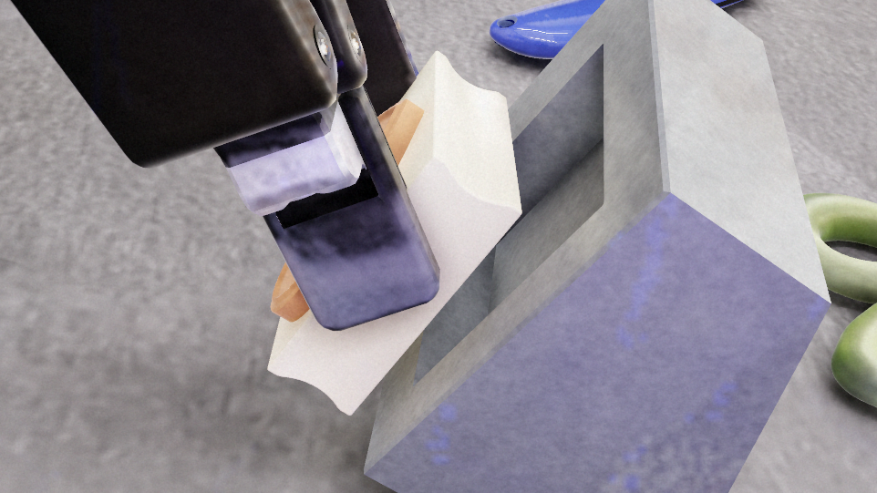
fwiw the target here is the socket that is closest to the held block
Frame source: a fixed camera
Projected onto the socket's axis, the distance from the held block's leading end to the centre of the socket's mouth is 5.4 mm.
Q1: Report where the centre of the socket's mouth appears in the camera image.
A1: (511, 209)

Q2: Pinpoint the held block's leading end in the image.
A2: (433, 247)

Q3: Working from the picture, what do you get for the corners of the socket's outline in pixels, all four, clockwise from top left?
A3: (603, 42), (604, 204), (412, 387), (446, 213)

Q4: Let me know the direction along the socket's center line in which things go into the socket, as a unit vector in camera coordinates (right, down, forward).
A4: [0.82, 0.51, 0.27]

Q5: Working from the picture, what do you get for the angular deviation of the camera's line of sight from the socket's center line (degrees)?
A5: 72°

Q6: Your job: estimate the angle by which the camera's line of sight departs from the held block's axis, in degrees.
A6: 74°

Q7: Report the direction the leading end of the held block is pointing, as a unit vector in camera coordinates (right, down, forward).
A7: [0.81, 0.51, 0.27]

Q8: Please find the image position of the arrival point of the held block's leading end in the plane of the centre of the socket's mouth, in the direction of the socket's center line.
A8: (456, 261)

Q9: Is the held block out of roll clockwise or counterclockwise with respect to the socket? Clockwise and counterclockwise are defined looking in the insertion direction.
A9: counterclockwise

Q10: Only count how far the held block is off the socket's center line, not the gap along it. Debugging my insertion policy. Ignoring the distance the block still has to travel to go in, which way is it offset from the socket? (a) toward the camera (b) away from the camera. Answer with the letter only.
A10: b

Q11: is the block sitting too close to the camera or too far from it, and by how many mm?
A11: too far from the camera, 11.1 mm

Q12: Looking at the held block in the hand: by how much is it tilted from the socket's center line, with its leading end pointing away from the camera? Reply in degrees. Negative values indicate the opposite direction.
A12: 0

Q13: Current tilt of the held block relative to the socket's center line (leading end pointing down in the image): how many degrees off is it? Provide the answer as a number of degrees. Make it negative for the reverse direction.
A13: 0

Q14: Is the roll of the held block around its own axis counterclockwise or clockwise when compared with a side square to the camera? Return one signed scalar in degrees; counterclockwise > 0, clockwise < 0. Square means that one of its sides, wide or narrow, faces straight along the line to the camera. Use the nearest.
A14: -25

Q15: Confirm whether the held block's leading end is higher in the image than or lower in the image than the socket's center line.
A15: lower

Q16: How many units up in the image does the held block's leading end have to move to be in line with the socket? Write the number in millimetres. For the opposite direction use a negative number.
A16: +13.8
